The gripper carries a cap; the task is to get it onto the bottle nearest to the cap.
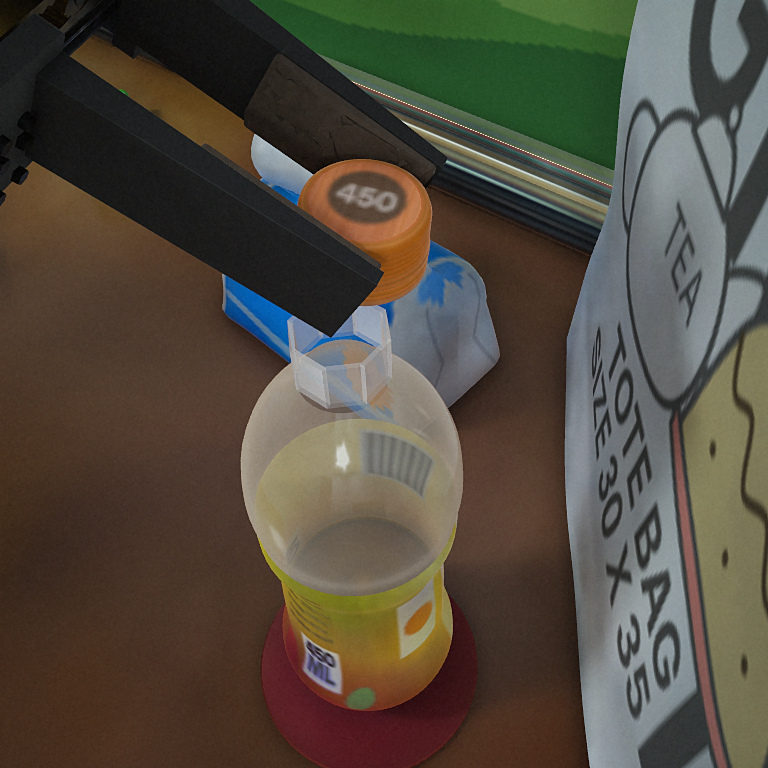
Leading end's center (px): (362, 257)
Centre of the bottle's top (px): (338, 330)
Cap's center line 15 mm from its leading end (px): (364, 212)
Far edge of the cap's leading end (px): (358, 211)
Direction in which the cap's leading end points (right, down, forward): [-0.06, 0.57, 0.82]
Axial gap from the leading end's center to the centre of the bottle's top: 11.3 mm
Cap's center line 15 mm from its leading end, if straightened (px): (359, 210)
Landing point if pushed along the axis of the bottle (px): (364, 290)

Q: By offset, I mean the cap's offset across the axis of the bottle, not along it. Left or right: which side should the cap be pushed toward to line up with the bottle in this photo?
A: left

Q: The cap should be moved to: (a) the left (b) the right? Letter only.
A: a

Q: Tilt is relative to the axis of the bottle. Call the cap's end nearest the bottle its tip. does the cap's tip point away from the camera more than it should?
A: yes

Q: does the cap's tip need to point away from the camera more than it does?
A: no

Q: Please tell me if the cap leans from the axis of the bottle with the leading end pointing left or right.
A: Left

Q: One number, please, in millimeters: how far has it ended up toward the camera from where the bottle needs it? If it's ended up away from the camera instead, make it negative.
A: -13.0 mm

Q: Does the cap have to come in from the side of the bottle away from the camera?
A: Yes
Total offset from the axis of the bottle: 14.9 mm
